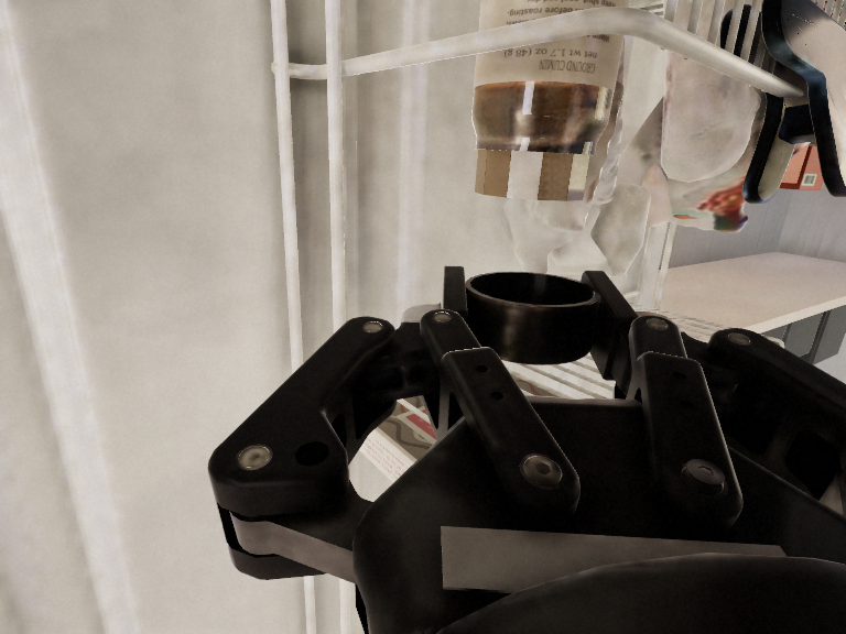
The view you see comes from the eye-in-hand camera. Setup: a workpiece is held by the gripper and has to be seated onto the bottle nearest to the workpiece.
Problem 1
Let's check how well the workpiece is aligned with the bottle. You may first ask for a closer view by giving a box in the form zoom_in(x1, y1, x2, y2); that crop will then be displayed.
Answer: zoom_in(370, 100, 700, 430)
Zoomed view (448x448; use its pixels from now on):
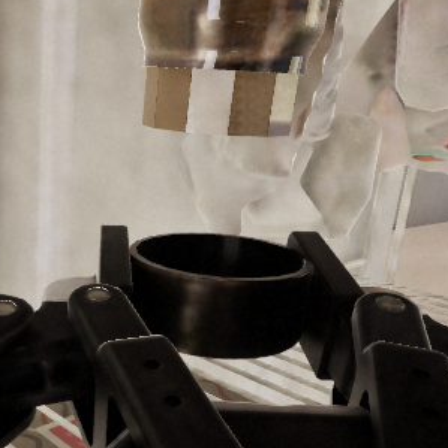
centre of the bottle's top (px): (215, 129)
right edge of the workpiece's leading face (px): (315, 261)
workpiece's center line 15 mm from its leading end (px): (212, 310)
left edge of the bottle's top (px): (143, 124)
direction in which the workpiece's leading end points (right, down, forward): [0.03, -0.94, -0.33]
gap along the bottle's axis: 0.028 m
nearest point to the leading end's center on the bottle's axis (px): (203, 230)
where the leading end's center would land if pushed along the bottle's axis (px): (233, 137)
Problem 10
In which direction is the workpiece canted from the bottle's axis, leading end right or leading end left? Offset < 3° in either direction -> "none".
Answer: none
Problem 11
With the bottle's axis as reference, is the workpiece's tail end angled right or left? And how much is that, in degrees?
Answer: right, 1°
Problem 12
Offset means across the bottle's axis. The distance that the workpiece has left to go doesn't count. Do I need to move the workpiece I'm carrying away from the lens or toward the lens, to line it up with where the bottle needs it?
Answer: I need to move it away from the lens.
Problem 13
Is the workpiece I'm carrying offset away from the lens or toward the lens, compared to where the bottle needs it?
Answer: It's offset toward the lens.
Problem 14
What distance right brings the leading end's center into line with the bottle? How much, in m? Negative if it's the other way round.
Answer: -0.005
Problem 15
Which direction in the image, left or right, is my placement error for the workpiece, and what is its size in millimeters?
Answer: Right, 5 mm
